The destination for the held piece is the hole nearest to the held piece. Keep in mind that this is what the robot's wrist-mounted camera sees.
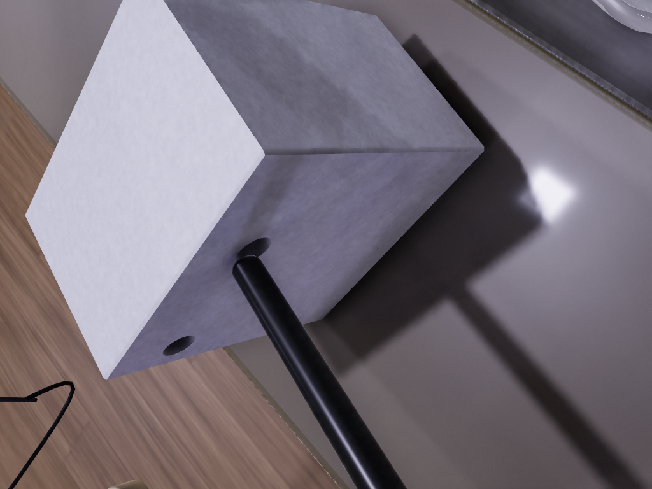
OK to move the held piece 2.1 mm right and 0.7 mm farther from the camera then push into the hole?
No. Tilt the held piece's tail end 7.6° farther from the camera, pivoting on its leading end. Then make that move, and guide it straight in.

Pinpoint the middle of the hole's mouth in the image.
(253, 250)

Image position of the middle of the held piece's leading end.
(243, 262)

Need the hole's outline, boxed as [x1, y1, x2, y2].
[235, 237, 271, 262]

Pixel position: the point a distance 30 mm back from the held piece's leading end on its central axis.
(352, 441)

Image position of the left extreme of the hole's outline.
(236, 261)

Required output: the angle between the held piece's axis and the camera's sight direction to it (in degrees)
59.5°

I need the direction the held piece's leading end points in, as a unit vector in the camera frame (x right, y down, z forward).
[-0.51, -0.72, 0.47]

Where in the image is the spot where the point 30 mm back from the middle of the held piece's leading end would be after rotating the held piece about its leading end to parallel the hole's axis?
(354, 446)

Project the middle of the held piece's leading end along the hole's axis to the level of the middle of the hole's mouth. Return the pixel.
(239, 256)
